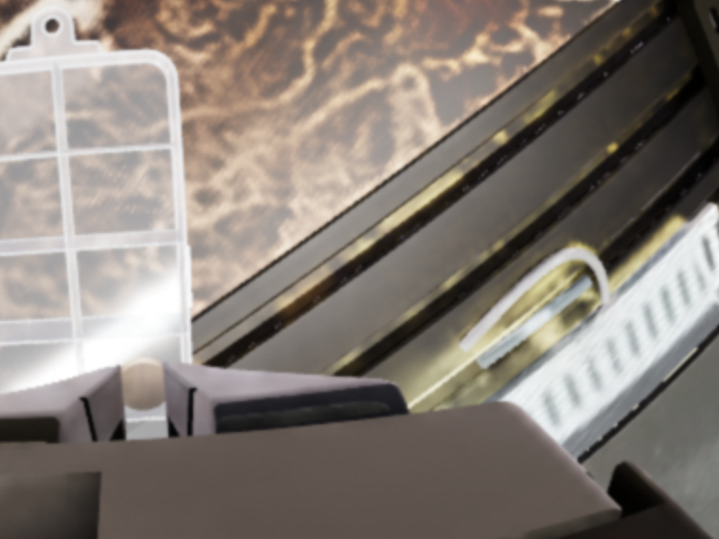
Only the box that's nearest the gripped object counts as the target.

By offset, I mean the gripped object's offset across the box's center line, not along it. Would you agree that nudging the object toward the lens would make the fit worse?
No
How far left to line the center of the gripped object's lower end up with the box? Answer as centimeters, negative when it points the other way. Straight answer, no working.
+0.30
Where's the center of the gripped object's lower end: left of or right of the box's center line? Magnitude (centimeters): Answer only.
0.30 cm right
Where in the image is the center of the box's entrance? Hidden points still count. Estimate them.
(128, 292)
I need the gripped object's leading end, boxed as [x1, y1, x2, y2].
[115, 354, 169, 401]
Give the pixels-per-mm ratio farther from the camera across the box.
3.7
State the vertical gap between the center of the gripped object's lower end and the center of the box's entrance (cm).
3.40
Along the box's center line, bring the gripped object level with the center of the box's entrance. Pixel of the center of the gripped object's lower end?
(140, 328)
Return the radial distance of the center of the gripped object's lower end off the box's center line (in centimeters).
1.07
